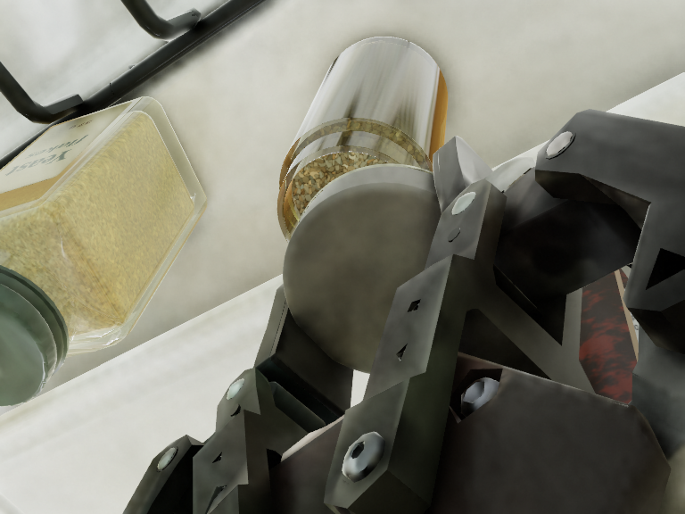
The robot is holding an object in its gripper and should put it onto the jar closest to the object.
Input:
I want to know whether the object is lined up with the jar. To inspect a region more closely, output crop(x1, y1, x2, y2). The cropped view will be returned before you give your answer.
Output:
crop(200, 20, 600, 420)
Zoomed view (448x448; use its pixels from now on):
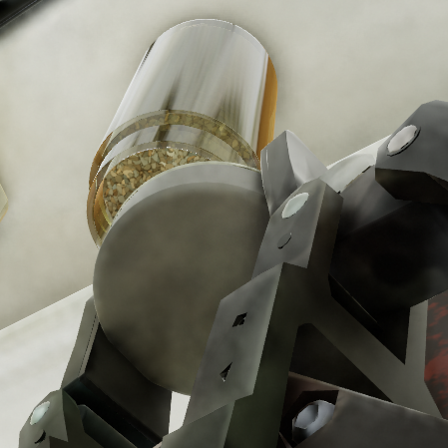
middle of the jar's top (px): (169, 220)
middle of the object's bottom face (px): (215, 269)
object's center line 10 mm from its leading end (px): (210, 290)
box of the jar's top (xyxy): [86, 141, 255, 292]
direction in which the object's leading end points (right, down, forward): [0.15, -0.39, 0.91]
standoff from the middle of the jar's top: 25.4 mm
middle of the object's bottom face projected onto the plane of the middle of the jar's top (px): (225, 209)

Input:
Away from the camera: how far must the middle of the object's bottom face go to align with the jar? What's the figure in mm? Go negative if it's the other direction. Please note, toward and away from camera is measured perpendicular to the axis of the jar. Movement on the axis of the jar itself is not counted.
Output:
6.1

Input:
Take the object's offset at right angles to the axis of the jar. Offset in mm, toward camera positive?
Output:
6.1 mm

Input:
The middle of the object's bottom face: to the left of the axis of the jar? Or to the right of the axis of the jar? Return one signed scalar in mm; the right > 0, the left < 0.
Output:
11.8

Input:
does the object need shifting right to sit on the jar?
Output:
no

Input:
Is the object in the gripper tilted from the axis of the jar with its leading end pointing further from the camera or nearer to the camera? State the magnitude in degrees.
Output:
further, 9°

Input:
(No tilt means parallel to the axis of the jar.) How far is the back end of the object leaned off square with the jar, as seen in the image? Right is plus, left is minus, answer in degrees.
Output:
-2°
